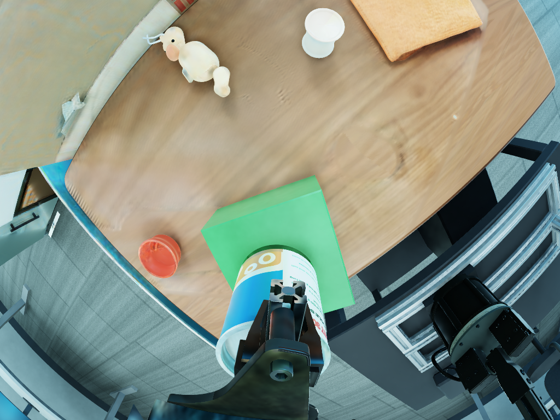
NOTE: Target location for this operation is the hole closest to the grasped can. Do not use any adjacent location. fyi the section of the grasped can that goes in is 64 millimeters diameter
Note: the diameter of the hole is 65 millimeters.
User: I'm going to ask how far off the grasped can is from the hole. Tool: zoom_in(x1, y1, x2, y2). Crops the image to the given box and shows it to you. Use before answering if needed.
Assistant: zoom_in(220, 200, 370, 350)
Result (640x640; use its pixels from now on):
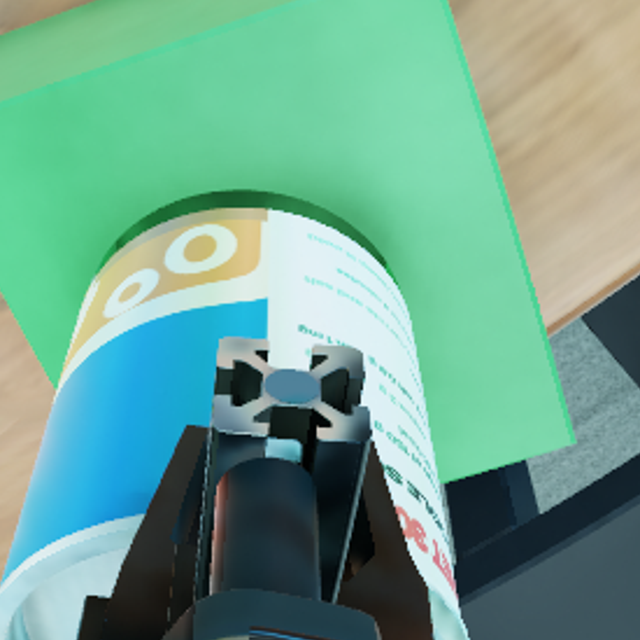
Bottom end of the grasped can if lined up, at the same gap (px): (241, 371)
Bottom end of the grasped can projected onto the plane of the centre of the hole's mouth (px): (247, 314)
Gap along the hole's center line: 13.4 mm
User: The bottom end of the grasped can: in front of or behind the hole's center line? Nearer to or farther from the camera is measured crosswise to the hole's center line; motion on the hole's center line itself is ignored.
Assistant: In front
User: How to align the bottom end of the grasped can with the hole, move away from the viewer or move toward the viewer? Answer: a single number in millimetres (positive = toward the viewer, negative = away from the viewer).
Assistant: -4.2
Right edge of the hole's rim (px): (403, 341)
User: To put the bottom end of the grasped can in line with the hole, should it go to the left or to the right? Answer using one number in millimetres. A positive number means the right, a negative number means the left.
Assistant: -0.2
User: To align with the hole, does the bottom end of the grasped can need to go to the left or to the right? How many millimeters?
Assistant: 0.2 mm left
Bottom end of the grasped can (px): (244, 353)
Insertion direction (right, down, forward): [0.04, -0.33, 0.94]
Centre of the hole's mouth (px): (244, 331)
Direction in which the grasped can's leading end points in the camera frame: [0.02, -0.33, 0.94]
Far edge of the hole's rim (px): (235, 450)
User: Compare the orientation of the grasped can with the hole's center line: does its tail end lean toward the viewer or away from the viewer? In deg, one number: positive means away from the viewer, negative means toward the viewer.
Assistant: 0
